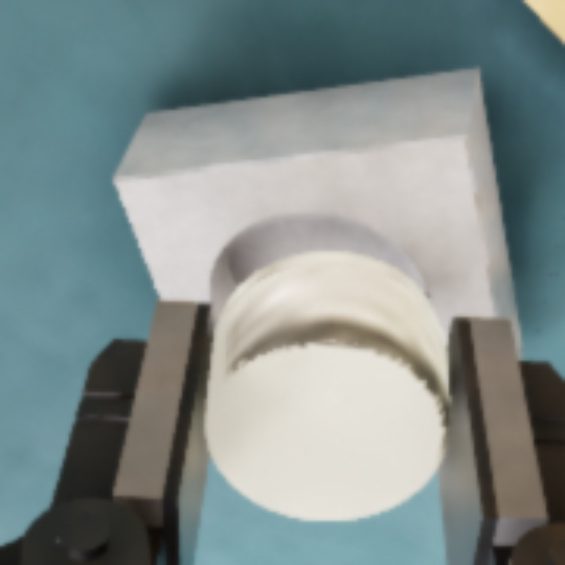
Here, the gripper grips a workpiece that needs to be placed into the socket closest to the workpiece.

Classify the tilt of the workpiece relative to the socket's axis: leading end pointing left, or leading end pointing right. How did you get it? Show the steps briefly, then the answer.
Leading end at (328, 345)
10 mm back along its center line: (327, 392)
If it were straight, that would be at (315, 395)
The difference has a component of 11.0 px right
At about 7.86 px/mm, that's 11.0 / 7.86 = 1.4 mm
Its rear end leans asin(1.4 / 10) = 8° that way, so its leading end points left
=> Left

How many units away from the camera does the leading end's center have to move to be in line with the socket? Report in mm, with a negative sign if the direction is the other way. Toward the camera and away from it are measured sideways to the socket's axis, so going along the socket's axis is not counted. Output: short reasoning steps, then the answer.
Leading end at (328, 345), socket at (318, 306)
Gap along the axis ≈ 17.5 mm
Pushed straight in, it lands at (348, 266)
Its miss has a component of 46.7 px toward the camera
Scale that way ≈ 5.38 px/mm
Offset = 46.7 / 5.38 = 8.7 mm
=> 8.7

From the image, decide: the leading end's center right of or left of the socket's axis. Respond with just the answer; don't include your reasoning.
Right

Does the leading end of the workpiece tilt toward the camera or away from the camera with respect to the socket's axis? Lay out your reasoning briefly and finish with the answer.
Leading end at (328, 345)
10 mm back along its center line: (327, 392)
If it were straight, that would be at (315, 395)
The difference has a component of 5.3 px toward the camera
At about 5.69 px/mm, that's 5.3 / 5.69 = 0.9 mm
Its rear end leans asin(0.9 / 10) = 5° that way, so its leading end points away from the camera
=> Away

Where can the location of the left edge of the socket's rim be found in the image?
(210, 278)

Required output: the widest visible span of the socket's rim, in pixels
225

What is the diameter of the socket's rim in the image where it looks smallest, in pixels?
173

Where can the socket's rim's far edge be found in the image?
(298, 385)

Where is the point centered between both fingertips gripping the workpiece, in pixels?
(328, 397)

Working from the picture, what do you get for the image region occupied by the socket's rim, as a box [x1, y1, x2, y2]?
[209, 212, 430, 390]

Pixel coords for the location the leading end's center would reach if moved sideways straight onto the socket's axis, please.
(297, 385)
